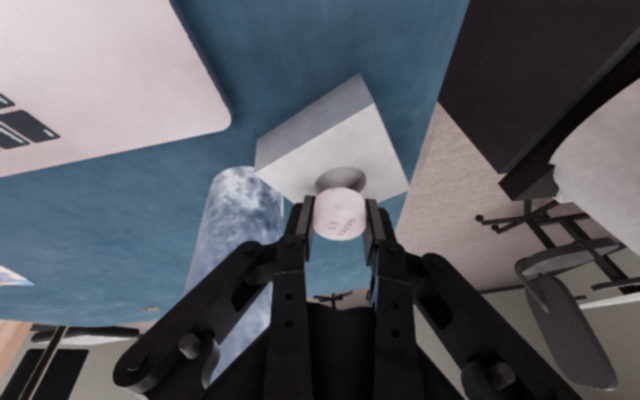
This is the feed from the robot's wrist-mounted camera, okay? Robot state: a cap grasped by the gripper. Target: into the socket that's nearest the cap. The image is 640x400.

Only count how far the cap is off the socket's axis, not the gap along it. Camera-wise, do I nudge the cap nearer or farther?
nearer

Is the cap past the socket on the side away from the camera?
Yes

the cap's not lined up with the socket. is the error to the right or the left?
to the left

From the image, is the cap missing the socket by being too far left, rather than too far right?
Yes

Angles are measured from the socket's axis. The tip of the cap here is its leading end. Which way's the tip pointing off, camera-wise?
Away from the camera.

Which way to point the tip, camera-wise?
Toward the camera.

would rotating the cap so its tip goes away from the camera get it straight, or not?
no

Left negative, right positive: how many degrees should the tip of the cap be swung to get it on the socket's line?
-9°

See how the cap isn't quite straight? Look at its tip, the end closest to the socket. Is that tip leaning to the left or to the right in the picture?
Right
